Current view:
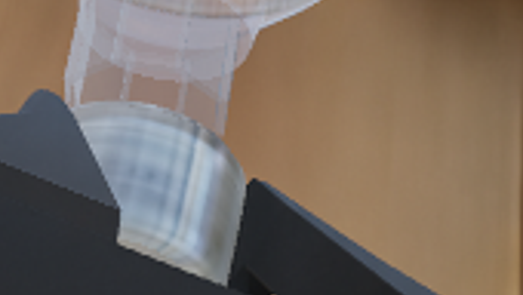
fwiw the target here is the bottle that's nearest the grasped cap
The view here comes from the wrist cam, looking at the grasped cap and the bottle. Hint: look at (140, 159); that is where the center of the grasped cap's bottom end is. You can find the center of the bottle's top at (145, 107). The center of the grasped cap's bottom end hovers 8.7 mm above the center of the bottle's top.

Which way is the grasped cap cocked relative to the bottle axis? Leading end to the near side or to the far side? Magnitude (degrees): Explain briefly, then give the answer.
Leading end at (140, 159)
10 mm back along its center line: (126, 221)
If it were straight, that would be at (128, 225)
The difference has a component of 3.2 px to the near side
At about 3.43 px/mm, that's 3.2 / 3.43 = 0.9 mm
Its back end leans asin(0.9 / 10) = 5° that way, so its leading end points to the far side
So: far side, 5 deg

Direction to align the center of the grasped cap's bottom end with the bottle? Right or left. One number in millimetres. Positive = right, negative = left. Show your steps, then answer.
Leading end at (140, 159), bottle at (145, 107)
Gap along the axis ≈ 8.7 mm
Pushed straight on, it lands at (150, 105)
Its miss has a component of 5.1 px right
Scale that way ≈ 7.26 px/mm
Offset = 5.1 / 7.26 = 0.7 mm
So: -0.7
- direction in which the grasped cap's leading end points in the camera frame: [0.16, -0.80, 0.58]
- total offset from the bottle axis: 1.0 mm
